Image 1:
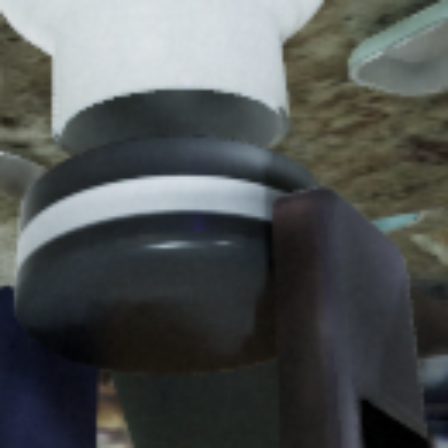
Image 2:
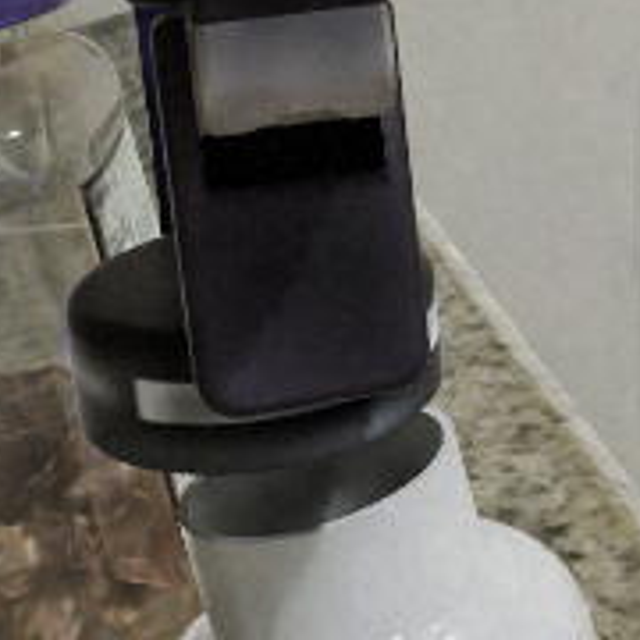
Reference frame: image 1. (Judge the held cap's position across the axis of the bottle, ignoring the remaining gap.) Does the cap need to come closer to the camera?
Yes.

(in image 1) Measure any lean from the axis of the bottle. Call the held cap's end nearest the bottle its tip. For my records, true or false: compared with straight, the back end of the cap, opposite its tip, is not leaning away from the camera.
True
